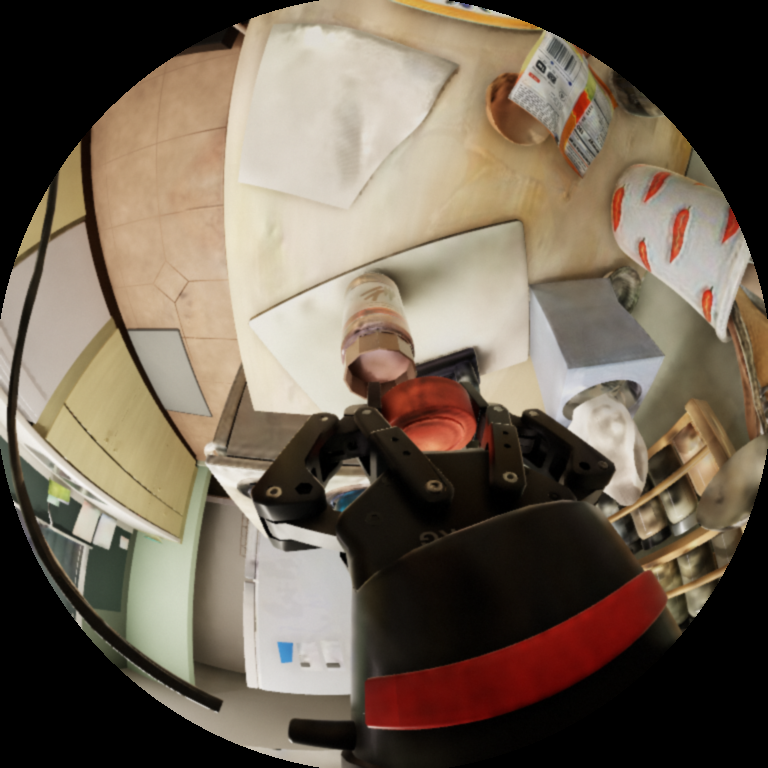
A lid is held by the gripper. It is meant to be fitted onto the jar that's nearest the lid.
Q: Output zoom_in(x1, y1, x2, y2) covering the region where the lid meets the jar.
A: zoom_in(270, 260, 510, 500)
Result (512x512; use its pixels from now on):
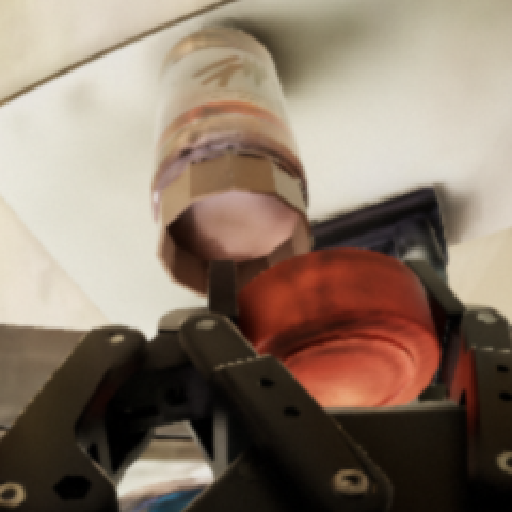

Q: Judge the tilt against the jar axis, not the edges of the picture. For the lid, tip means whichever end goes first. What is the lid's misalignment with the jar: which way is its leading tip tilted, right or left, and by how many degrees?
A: Right, 2 degrees

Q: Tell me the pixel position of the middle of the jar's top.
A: (235,249)

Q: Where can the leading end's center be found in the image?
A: (327,321)

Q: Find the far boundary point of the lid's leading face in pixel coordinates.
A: (331,376)

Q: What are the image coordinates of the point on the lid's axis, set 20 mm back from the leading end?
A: (339,381)

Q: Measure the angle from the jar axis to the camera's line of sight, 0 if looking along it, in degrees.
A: 45°

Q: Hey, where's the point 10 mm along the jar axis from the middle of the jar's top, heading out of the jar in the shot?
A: (238,273)

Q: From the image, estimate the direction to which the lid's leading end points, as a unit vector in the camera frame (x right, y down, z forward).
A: [-0.05, -0.70, 0.71]

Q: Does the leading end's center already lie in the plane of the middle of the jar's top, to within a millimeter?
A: No

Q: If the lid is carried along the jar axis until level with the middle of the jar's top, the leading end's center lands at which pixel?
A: (309,243)

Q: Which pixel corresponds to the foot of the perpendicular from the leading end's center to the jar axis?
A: (244,329)
